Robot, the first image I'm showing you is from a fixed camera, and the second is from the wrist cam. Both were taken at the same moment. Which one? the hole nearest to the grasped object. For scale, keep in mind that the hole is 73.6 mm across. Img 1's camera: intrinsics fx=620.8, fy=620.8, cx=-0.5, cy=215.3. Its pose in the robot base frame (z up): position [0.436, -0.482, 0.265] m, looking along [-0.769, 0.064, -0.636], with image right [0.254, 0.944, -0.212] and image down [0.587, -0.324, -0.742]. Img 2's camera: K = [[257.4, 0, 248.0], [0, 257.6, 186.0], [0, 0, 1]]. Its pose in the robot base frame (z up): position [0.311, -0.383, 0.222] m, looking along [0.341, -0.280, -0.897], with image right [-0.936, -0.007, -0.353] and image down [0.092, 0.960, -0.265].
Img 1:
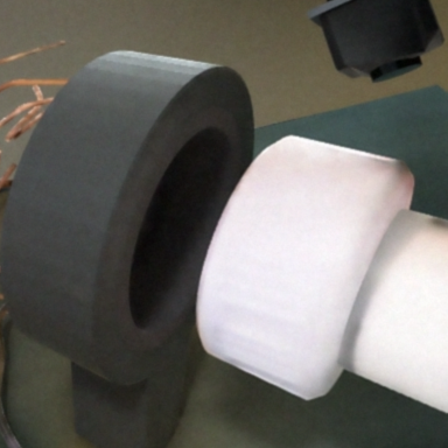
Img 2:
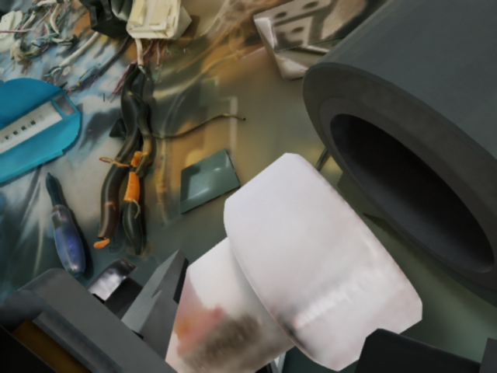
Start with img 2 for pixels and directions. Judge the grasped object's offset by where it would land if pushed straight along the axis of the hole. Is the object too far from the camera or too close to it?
Too close to the camera, by 3 mm.
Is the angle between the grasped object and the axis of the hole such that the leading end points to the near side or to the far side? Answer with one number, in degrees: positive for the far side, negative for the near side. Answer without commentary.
0
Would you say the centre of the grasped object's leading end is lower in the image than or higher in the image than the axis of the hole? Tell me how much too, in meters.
0.000 m
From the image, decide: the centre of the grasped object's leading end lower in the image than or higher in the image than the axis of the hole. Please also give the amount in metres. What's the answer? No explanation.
0.000 m
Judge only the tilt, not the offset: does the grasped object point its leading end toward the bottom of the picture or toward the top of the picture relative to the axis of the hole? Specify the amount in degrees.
Down, 1°
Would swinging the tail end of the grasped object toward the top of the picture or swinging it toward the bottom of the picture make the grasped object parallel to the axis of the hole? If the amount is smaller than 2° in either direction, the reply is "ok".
ok
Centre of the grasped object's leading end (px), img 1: (247, 245)
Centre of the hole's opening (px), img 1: (185, 233)
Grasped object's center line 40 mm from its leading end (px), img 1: (386, 293)
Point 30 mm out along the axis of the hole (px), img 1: (274, 262)
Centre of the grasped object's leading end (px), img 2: (349, 222)
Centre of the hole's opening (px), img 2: (393, 189)
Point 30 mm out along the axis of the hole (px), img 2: (331, 236)
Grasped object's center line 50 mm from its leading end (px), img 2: (248, 294)
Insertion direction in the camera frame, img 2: [0.77, -0.63, -0.12]
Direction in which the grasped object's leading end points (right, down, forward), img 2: [0.78, -0.61, -0.13]
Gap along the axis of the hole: 0.021 m
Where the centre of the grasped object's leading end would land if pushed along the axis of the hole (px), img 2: (395, 188)
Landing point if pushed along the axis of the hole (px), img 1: (186, 225)
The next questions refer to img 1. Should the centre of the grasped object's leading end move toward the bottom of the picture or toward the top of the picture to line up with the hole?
Down
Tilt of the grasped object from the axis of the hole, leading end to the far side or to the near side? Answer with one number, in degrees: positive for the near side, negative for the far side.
-1
